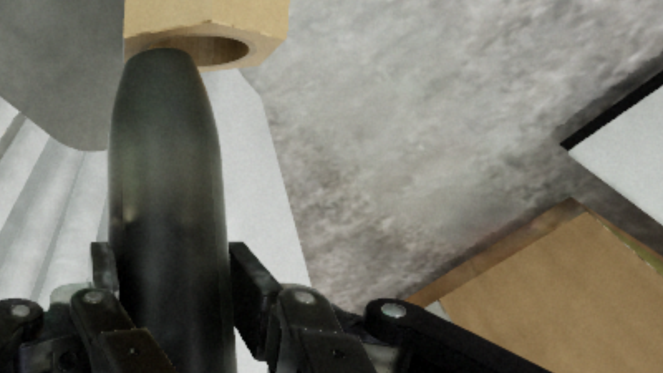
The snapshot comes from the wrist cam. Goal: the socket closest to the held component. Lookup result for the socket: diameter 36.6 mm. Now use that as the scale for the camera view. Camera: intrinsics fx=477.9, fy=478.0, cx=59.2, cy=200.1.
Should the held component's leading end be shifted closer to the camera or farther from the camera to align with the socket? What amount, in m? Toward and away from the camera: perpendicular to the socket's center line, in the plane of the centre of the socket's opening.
Farther, 0.006 m
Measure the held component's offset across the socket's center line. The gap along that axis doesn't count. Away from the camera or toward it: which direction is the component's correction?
Away from the camera.
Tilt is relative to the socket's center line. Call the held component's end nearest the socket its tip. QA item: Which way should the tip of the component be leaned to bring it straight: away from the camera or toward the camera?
The tip should be leaned 12° toward the camera.
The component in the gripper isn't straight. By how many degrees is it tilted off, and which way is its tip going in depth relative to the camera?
12°, tip away from the camera
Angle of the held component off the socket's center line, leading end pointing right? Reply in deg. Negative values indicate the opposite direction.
-6
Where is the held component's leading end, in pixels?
x=158, y=62
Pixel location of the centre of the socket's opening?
x=196, y=52
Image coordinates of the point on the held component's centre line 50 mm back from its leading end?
x=164, y=196
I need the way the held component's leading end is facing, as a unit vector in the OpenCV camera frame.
[0.00, -0.98, 0.21]
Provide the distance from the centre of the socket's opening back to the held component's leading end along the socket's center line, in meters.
0.005 m
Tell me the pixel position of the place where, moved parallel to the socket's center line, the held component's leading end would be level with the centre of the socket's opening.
x=159, y=48
